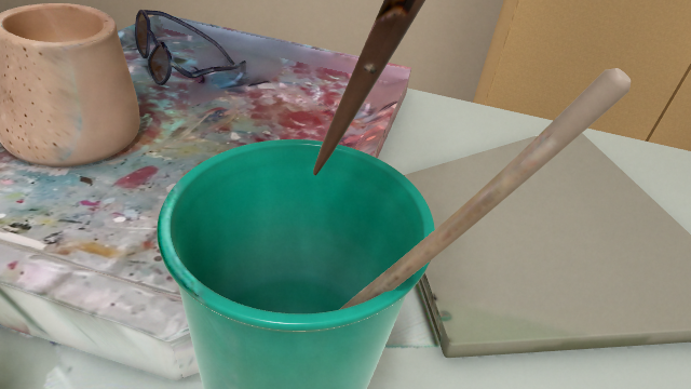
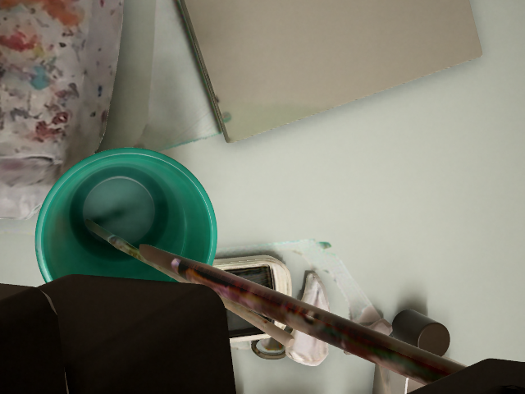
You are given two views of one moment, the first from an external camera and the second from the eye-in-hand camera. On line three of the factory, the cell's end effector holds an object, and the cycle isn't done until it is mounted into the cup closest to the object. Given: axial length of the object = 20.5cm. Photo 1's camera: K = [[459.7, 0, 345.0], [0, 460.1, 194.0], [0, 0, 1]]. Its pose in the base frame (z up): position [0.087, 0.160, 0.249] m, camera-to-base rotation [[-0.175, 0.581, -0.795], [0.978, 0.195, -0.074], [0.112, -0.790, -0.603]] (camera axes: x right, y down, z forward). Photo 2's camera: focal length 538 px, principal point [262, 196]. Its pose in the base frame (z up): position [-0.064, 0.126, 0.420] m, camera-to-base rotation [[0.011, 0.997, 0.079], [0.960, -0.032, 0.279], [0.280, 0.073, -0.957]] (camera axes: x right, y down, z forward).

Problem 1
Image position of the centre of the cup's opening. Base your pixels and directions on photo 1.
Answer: [301, 209]
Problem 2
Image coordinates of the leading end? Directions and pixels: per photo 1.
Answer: [316, 170]
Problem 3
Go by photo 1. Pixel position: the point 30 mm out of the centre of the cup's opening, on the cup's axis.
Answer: [307, 126]
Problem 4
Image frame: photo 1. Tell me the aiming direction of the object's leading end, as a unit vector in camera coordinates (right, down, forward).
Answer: [-0.41, 0.68, 0.61]
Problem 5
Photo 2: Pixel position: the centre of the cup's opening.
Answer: [129, 239]
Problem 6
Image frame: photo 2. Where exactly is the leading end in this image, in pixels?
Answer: [140, 249]
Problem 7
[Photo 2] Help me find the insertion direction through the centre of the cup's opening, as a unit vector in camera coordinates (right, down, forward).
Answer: [-0.28, -0.07, 0.96]
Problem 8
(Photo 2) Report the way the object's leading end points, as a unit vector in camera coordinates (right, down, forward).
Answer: [-0.57, -0.08, 0.82]
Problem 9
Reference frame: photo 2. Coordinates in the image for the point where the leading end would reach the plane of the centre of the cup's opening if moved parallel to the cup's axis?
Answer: [138, 243]
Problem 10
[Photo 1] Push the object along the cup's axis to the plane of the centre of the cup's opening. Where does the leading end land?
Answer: [311, 216]
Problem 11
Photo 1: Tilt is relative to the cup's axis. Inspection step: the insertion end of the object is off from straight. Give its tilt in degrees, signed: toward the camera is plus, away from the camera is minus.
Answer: -5°
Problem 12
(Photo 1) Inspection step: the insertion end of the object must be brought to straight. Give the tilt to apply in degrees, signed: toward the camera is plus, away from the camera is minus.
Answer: 5°
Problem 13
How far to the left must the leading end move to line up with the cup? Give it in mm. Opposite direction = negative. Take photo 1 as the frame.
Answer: 4
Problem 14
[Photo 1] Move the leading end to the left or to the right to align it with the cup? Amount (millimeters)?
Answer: 4 mm left
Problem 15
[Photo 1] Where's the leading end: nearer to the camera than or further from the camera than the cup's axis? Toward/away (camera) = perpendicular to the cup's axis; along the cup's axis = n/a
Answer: Nearer
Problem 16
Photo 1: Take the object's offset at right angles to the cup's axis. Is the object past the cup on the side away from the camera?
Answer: No
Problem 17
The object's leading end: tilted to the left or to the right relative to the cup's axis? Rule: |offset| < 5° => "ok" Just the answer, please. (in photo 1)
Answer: Left
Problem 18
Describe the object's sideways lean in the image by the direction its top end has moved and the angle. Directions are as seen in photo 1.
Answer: Right, 18°
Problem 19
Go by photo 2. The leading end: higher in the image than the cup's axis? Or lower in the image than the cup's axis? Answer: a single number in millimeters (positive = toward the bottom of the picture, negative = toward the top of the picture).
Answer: 2
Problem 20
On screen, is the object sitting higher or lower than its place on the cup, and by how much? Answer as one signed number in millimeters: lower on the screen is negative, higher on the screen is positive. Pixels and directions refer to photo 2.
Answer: -2 mm
